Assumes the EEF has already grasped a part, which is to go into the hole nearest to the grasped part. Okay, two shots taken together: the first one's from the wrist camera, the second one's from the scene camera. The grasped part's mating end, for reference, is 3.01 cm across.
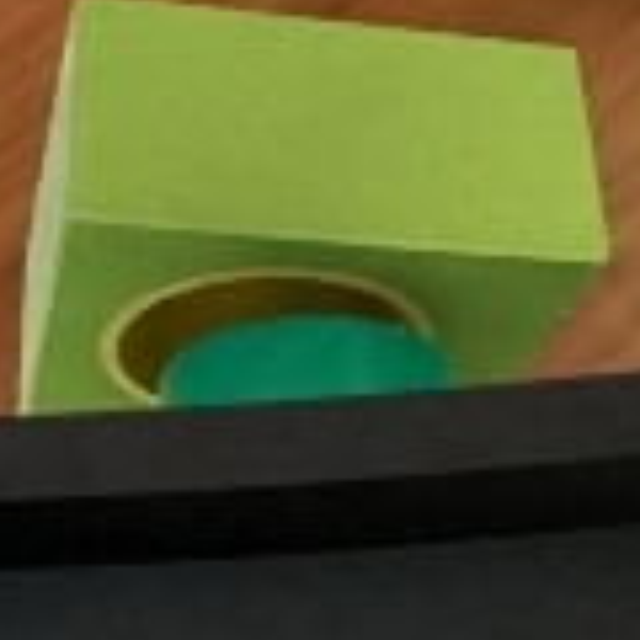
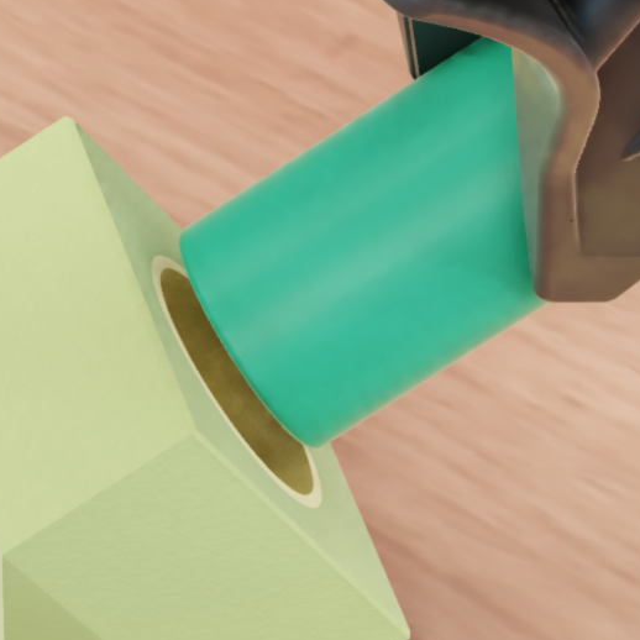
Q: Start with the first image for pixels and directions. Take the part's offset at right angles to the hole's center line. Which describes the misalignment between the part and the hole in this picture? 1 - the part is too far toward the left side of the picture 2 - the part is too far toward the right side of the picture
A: 2
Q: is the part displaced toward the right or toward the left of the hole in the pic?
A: toward the right
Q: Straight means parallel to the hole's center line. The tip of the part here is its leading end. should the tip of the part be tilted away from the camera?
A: yes
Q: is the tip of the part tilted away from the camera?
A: no
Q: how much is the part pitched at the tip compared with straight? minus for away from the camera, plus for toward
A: +2°
